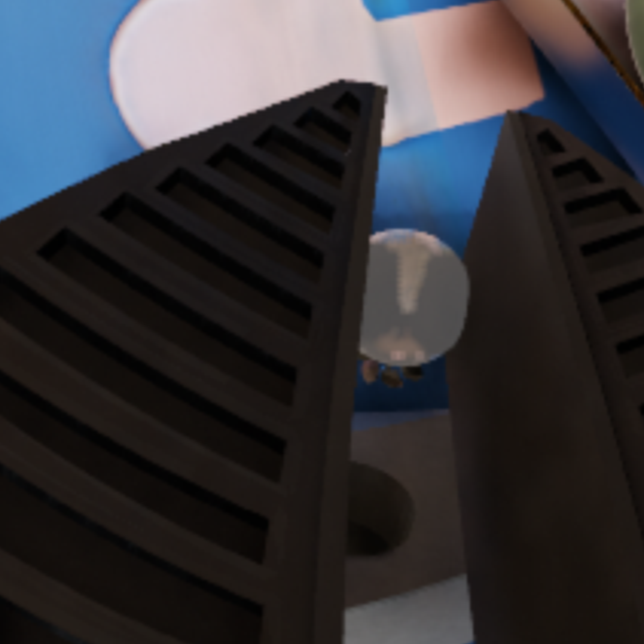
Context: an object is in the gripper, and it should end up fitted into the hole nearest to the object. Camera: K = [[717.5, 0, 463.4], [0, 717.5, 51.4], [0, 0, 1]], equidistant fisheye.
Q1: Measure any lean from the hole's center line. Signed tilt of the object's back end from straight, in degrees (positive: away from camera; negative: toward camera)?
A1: -20°
